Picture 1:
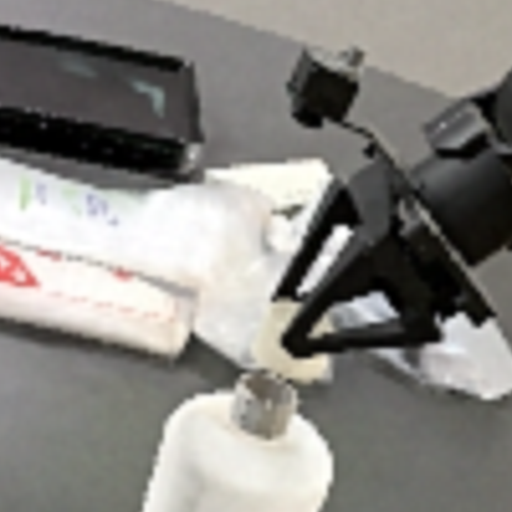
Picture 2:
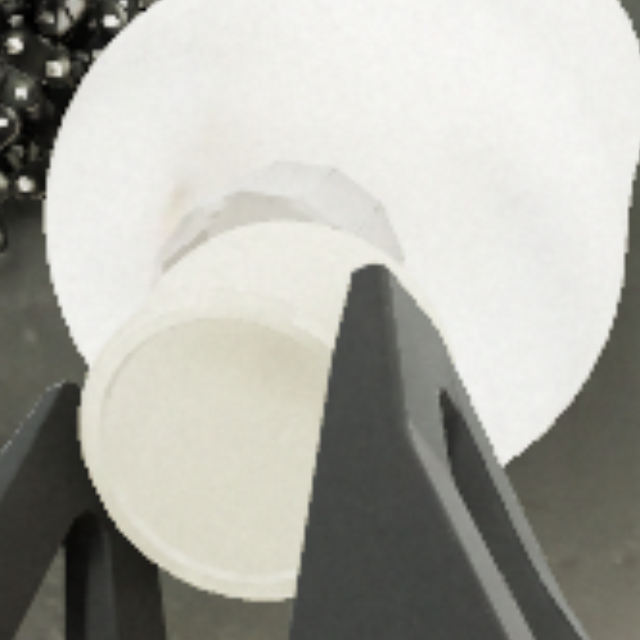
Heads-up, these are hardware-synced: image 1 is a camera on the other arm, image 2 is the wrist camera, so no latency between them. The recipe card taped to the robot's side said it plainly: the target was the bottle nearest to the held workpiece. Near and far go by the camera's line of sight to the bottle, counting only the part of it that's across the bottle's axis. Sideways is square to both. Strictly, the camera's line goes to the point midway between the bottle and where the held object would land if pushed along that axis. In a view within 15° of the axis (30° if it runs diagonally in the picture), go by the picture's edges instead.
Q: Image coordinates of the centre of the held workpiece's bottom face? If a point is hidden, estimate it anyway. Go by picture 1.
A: (287, 359)

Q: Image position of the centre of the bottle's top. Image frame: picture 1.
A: (268, 389)

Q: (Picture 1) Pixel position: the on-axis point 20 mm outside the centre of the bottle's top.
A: (278, 357)

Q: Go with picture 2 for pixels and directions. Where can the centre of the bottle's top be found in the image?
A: (260, 305)

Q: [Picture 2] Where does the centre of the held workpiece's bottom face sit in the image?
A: (296, 372)

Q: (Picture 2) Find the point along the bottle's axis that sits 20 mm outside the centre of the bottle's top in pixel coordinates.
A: (217, 352)

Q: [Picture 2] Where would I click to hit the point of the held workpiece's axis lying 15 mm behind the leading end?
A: (261, 417)

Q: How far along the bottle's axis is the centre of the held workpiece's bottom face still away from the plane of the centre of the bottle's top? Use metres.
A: 0.0162 m

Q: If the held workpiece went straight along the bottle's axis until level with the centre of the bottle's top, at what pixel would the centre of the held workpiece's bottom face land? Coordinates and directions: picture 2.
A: (325, 332)

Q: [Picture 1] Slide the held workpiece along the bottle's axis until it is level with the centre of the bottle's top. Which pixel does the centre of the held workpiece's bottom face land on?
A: (279, 385)

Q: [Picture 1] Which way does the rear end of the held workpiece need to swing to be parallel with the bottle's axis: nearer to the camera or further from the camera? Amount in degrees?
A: 2 degrees further

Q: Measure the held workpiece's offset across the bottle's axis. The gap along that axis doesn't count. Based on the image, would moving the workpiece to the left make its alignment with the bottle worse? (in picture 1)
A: No

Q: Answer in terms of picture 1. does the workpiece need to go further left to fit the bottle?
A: yes

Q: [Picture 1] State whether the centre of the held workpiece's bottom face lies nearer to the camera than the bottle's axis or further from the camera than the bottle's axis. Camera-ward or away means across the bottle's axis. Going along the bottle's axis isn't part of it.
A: Further

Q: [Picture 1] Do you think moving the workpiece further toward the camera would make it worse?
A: No

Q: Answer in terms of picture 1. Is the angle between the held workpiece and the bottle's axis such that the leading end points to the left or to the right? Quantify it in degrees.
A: 1 degree left

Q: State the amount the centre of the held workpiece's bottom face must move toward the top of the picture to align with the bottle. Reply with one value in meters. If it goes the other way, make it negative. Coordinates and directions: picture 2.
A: 0.0031
